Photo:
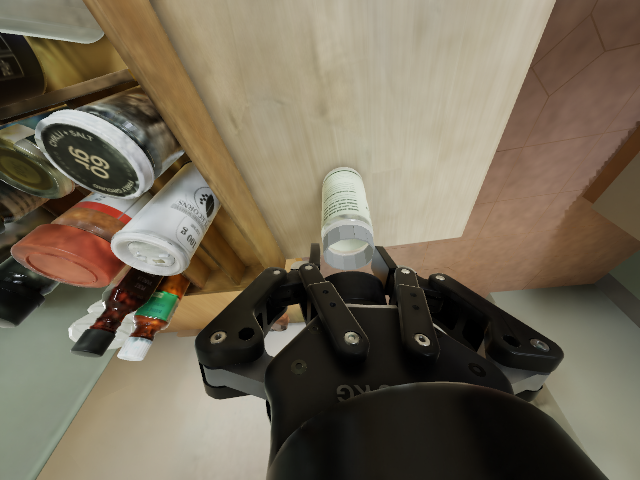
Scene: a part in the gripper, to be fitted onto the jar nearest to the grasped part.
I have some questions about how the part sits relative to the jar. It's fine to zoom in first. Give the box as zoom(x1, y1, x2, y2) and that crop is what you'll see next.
zoom(260, 230, 390, 360)
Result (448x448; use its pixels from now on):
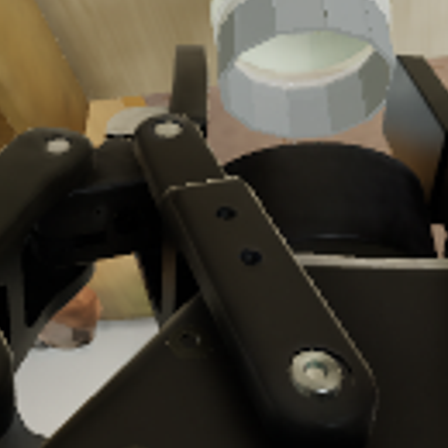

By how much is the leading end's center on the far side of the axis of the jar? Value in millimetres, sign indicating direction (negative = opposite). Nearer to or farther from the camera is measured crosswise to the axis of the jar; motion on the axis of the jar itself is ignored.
0.5
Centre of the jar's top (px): (307, 87)
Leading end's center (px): (305, 206)
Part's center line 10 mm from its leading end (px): (310, 251)
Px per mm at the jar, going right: 4.2
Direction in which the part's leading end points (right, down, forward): [0.00, -0.73, 0.68]
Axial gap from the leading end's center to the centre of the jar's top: 31.5 mm
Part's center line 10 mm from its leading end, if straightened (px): (309, 251)
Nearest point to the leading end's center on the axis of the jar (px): (320, 204)
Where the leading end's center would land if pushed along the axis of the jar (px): (294, 90)
